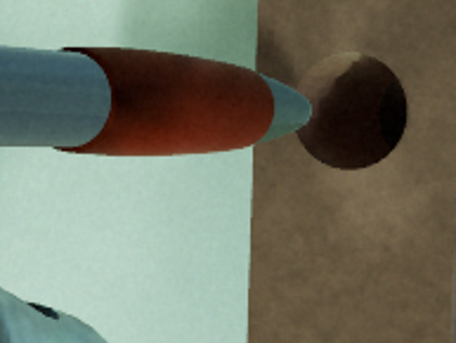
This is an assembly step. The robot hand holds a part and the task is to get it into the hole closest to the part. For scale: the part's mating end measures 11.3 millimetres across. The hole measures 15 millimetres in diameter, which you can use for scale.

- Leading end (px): [296, 110]
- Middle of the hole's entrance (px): [348, 111]
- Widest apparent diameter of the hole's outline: 118 px
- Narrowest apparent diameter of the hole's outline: 114 px
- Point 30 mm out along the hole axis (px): [242, 105]
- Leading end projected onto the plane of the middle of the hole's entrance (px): [311, 111]

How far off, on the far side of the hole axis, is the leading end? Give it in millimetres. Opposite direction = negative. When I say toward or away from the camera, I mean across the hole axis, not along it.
4.9

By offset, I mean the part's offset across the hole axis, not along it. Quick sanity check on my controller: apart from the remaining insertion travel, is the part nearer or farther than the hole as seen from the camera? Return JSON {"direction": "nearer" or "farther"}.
{"direction": "farther"}
